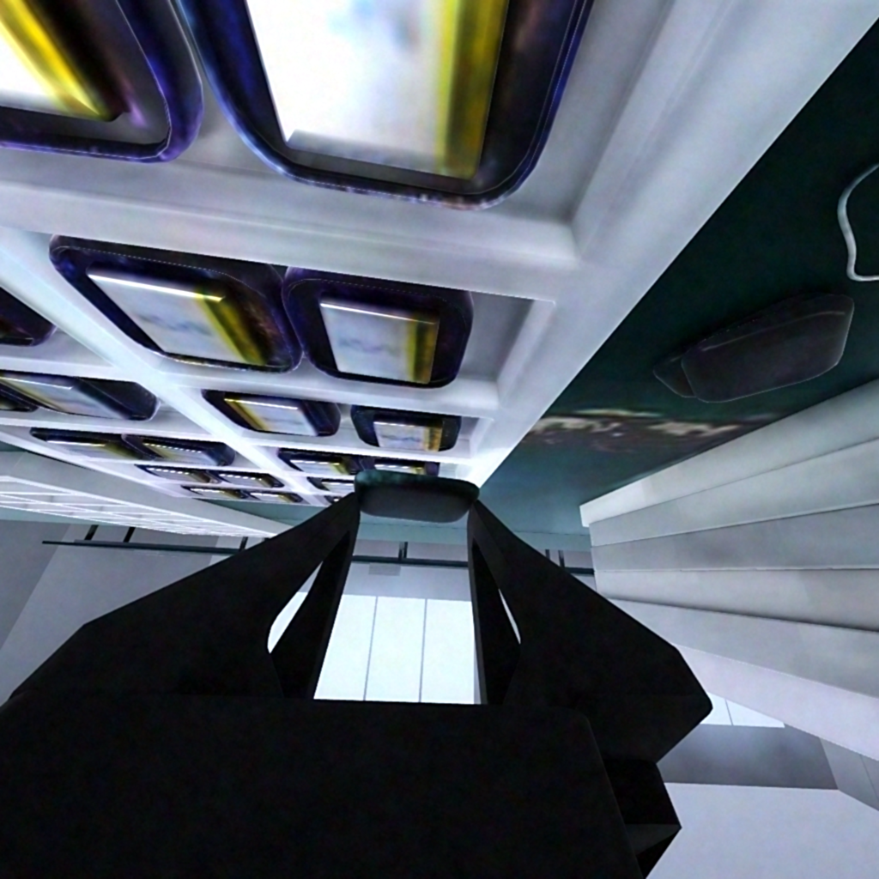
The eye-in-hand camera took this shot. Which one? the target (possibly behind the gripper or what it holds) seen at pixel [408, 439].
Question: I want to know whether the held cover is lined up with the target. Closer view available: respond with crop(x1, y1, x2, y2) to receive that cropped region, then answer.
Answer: crop(330, 330, 550, 550)
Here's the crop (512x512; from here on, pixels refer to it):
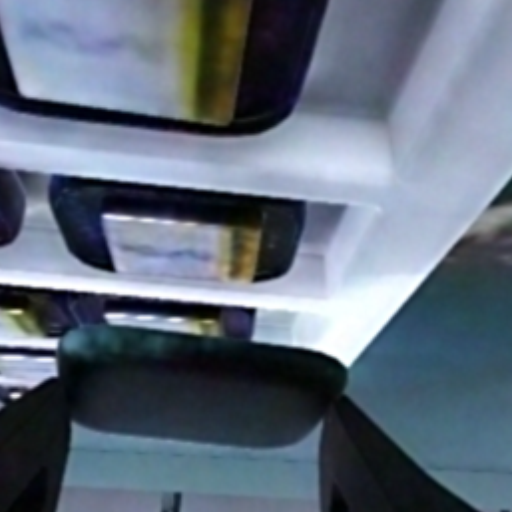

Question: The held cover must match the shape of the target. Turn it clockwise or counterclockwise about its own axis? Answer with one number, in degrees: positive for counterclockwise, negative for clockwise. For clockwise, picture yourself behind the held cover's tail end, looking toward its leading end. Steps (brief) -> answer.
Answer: Across its leading end, its midline runs from x=57, y=372 to x=330, y=403
Matched to the target, that would run from x=59, y=380 to x=334, y=396
So it's rolled about 8° clockwise
Answer: +8

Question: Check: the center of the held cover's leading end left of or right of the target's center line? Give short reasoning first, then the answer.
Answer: Leading end at x=198, y=388, target at x=182, y=255
Gap along the axis ≈ 27.4 mm
Pushed straight on, it lands at x=210, y=242
Its miss has a component of 27.1 px right
Scale that way ≈ 5.3 px/mm
Offset = 27.1 / 5.3 = 5.1 mm
Answer: Right

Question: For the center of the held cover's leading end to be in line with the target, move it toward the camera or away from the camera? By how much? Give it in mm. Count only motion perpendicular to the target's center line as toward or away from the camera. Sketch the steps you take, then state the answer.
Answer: Leading end at x=198, y=388, target at x=182, y=255
Gap along the axis ≈ 27.4 mm
Pushed straight on, it lands at x=210, y=242
Its miss has a component of 16.0 px toward the camera
Scale that way ≈ 2.21 px/mm
Offset = 16.0 / 2.21 = 7.2 mm
Answer: 7.2 mm away

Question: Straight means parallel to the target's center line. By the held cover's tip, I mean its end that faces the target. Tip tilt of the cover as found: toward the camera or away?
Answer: As found, the tip is tilted 10° away from the camera.

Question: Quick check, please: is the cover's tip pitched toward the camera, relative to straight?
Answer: No

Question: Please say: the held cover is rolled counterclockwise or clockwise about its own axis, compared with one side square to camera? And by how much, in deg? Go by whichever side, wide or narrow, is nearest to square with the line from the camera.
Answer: 6 degrees clockwise
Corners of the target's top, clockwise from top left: x=96, y=217, x=263, y=230, x=252, y=286, x=114, y=276
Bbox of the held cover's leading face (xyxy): [54, 315, 368, 441]
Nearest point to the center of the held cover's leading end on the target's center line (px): x=167, y=395
